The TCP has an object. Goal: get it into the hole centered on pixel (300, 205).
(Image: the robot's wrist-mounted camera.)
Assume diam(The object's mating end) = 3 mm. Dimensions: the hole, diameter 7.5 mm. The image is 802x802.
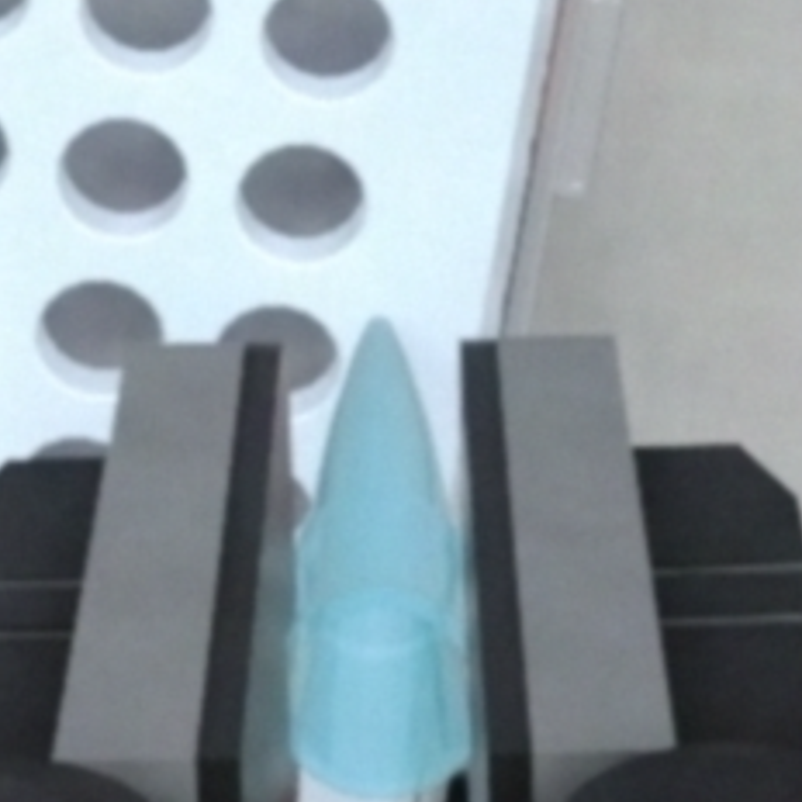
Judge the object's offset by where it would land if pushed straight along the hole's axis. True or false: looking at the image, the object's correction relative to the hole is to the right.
False
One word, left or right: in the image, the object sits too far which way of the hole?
right
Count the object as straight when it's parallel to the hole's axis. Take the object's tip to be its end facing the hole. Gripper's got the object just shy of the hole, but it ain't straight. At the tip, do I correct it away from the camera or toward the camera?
Toward
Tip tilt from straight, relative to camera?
12° away from the camera.
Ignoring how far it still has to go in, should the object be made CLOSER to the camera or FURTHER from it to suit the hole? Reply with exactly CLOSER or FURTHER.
CLOSER
